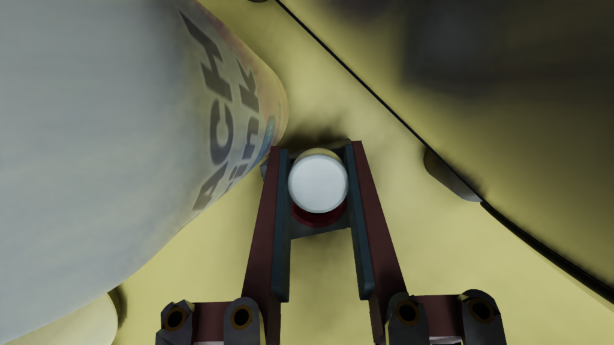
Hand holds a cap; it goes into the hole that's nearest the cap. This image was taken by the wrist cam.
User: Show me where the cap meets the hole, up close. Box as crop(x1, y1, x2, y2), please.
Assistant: crop(190, 40, 400, 250)
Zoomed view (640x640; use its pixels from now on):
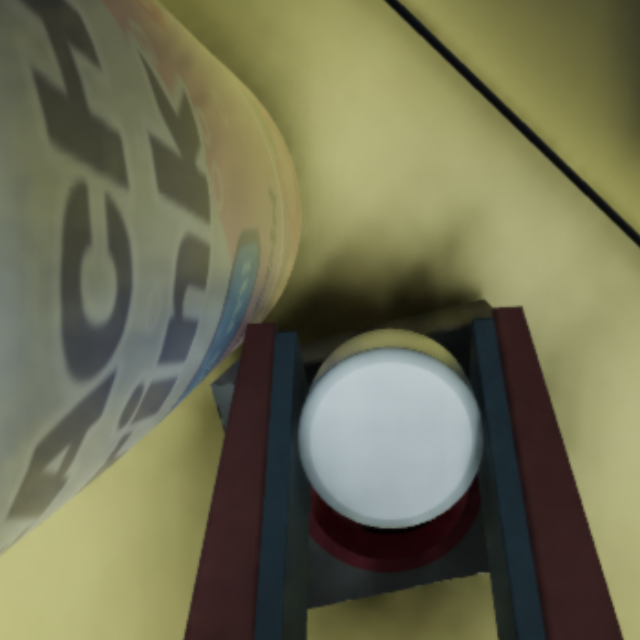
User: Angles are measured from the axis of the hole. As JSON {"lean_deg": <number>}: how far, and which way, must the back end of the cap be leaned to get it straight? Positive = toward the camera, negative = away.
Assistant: {"lean_deg": -2}
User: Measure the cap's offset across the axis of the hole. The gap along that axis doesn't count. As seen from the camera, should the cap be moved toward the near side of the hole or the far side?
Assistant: far
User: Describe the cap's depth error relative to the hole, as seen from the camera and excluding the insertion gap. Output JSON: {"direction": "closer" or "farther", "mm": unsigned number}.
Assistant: {"direction": "closer", "mm": 18}
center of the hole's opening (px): [386, 483]
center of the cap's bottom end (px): [390, 410]
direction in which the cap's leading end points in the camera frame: [0.04, -0.20, 0.98]
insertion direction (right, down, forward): [0.05, -0.23, 0.97]
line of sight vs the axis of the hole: 19°
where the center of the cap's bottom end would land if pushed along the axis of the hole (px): [391, 387]
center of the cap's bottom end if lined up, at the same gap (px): [385, 518]
